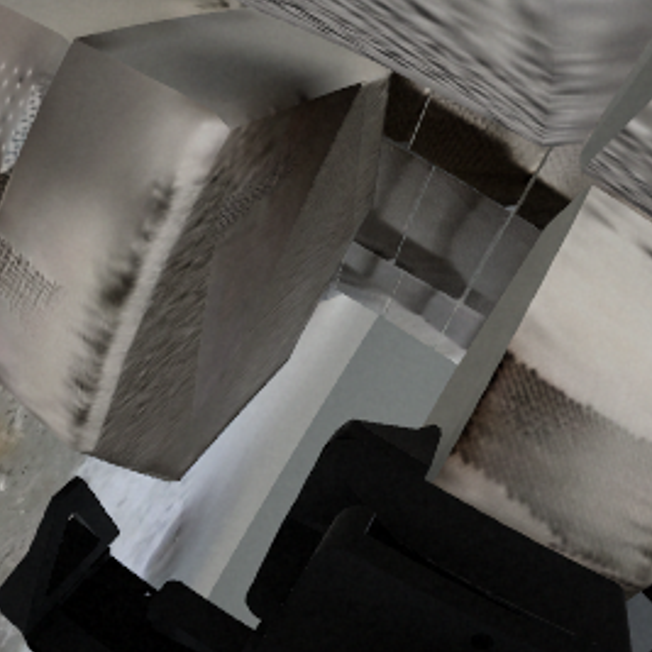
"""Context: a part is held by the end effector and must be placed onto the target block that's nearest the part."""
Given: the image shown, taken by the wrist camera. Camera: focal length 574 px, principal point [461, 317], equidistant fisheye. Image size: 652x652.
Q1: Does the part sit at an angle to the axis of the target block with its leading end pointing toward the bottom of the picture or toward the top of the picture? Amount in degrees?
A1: Up, 0.7°
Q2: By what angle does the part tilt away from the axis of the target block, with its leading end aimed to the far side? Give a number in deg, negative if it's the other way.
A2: -0.8
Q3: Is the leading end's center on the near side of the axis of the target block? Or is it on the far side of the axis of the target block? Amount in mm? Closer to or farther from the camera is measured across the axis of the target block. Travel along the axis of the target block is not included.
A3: Unclear from this view: probably between 7 mm to the far side and 21 mm to the far side. I'd look again from closer, or from another side.
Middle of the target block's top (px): [268, 290]
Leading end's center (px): [450, 395]
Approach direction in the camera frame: [-0.86, -0.51, 0.01]
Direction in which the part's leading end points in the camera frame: [-0.86, -0.52, 0.00]
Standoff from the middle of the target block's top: 92 mm
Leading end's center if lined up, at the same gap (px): [449, 399]
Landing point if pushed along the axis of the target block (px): [278, 292]
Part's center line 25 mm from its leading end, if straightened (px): [498, 423]
